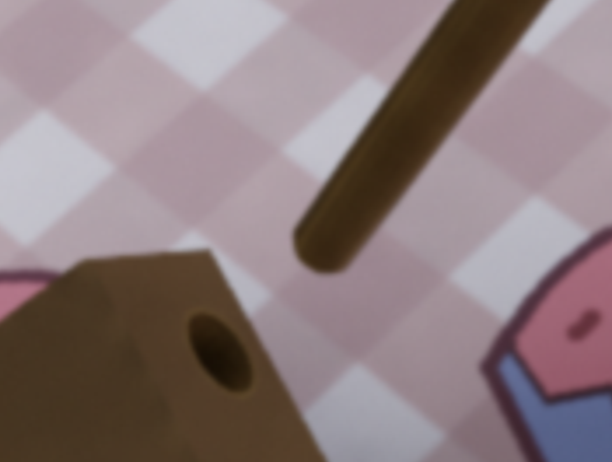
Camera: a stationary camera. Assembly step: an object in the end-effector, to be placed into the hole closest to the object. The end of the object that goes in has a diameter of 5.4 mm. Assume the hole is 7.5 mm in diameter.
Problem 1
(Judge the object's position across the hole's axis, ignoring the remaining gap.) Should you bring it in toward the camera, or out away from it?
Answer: Out away from it
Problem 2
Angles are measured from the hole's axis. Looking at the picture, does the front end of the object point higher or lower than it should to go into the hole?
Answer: lower
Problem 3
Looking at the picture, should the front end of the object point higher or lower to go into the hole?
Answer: higher
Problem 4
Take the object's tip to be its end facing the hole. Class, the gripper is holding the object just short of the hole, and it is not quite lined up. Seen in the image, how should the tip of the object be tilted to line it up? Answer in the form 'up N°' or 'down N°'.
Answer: up 16°
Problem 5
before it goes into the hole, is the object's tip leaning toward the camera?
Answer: no
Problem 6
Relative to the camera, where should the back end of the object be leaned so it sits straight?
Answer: Away from the camera
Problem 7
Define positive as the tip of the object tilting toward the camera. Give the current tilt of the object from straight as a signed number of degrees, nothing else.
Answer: -9
